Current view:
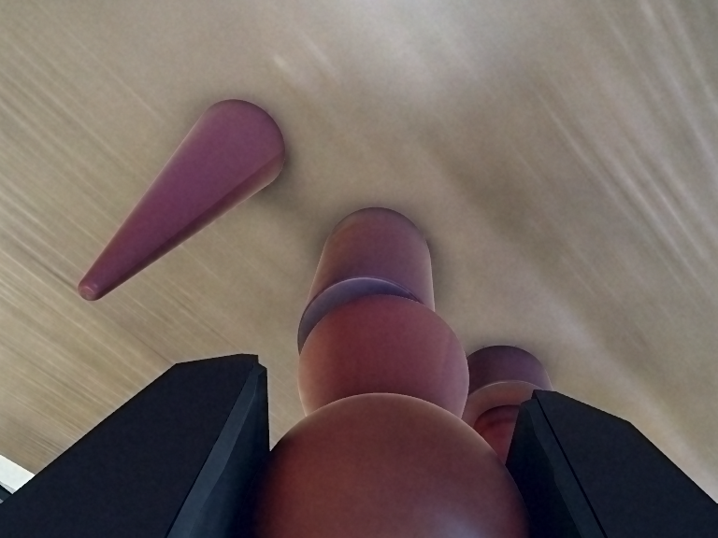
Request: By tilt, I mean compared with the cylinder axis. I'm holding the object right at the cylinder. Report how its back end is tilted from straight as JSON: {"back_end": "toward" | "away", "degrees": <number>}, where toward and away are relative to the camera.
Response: {"back_end": "toward", "degrees": 25}
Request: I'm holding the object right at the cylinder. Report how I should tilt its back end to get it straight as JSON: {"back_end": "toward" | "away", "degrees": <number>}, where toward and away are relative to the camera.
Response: {"back_end": "away", "degrees": 25}
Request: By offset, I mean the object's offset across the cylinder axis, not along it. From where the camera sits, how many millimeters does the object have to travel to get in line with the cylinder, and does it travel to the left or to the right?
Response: 4.3 mm, to the left
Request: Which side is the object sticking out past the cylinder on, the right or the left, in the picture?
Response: right
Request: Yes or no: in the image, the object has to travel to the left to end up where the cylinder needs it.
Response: Yes
